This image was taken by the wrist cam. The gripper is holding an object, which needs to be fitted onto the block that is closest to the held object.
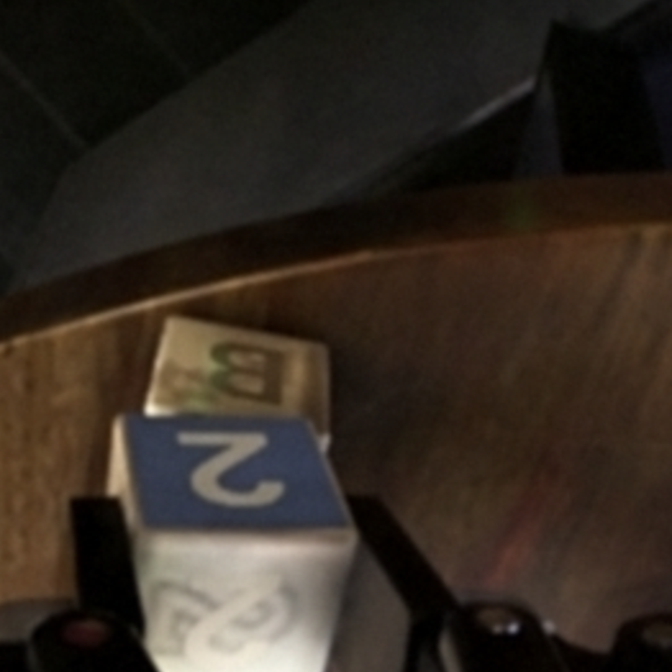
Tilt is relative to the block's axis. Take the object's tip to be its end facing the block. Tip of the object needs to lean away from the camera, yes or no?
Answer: No
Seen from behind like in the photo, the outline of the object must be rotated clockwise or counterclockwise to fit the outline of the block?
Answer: clockwise
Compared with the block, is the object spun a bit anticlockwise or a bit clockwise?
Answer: anticlockwise
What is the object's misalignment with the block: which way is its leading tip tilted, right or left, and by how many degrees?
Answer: Left, 13 degrees
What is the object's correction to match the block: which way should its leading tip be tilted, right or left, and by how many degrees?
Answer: Right, 13 degrees
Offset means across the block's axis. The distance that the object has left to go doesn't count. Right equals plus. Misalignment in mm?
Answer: -3 mm
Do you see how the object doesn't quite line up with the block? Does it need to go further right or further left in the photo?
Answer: It needs to go further right.
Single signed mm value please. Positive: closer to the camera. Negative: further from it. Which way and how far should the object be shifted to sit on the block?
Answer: -9
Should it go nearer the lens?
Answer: No
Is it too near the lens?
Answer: Yes
